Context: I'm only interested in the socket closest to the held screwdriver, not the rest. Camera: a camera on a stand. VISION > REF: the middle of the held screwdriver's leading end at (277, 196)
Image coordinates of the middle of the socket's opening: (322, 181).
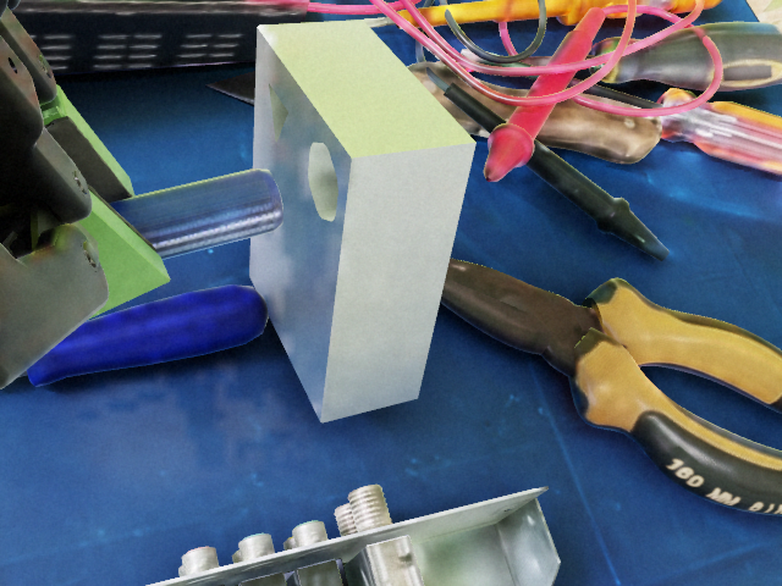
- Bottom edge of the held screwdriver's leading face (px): (285, 225)
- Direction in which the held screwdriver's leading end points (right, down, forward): [0.92, -0.27, 0.29]
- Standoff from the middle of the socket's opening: 10 mm
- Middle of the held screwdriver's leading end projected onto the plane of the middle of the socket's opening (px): (316, 191)
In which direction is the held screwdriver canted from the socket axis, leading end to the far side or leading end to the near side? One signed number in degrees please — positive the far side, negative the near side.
-6
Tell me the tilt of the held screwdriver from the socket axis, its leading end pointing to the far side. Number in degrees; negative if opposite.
-6
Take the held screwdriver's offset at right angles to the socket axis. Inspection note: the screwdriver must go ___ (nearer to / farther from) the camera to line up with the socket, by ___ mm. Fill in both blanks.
Nearer to, 5 mm
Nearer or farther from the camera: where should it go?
nearer
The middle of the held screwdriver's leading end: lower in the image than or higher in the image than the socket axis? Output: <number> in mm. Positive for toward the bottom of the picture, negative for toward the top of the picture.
2
